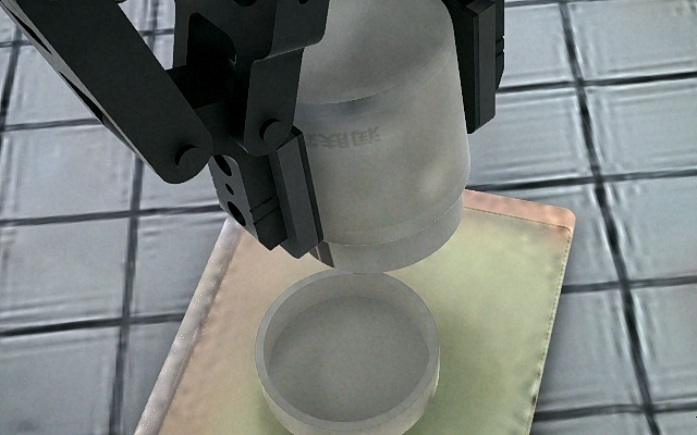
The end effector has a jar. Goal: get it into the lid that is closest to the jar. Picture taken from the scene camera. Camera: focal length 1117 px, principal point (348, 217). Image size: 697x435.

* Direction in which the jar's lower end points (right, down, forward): [0.17, 0.70, 0.70]
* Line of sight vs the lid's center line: 29°
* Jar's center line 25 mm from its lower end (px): (362, 133)
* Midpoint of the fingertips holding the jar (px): (370, 155)
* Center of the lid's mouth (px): (346, 345)

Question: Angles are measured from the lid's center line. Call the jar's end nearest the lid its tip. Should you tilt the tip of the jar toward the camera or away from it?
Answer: away

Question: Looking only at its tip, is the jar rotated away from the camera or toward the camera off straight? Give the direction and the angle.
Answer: Toward the camera, 10°
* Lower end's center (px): (379, 209)
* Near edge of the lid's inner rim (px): (353, 422)

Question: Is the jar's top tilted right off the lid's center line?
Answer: No

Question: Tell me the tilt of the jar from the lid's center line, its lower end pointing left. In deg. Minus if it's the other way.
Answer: -5
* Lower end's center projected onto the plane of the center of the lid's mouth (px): (383, 265)

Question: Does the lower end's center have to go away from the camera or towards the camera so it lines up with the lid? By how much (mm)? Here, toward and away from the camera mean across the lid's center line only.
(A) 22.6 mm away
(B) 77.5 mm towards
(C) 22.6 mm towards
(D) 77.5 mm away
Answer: C

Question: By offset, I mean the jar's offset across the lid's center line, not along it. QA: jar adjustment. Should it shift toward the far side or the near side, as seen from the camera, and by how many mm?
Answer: Near side, 22.6 mm
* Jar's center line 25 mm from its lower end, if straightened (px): (374, 146)
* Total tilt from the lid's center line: 12°
